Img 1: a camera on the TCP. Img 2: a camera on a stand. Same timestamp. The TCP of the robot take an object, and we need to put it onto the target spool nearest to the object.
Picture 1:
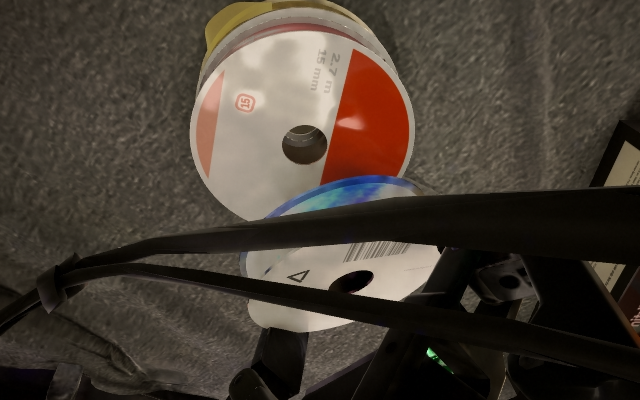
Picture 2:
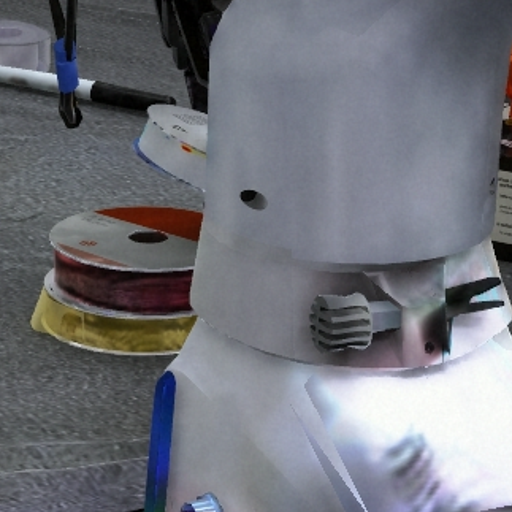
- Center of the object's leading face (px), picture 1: (336, 242)
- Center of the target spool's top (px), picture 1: (304, 146)
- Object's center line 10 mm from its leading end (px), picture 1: (344, 262)
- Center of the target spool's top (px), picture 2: (148, 236)
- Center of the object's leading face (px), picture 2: (209, 175)
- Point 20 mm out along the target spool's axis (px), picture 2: (149, 198)
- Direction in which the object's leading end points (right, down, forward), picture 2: [-0.37, 0.89, 0.28]
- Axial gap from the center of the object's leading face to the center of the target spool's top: 34 mm
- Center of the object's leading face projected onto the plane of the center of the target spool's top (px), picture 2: (207, 239)
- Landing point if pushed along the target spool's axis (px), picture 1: (327, 197)
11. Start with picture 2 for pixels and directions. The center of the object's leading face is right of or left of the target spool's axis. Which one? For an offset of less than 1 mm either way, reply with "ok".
Right
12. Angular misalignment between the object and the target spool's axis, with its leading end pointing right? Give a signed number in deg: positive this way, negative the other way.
-20.9
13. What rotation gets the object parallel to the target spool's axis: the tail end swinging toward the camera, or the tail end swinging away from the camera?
Toward
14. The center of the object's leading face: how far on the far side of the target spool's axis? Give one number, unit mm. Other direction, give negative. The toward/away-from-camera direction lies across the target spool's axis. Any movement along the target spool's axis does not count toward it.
-3
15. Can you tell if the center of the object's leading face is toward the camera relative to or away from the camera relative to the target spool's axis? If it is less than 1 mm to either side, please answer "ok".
Toward
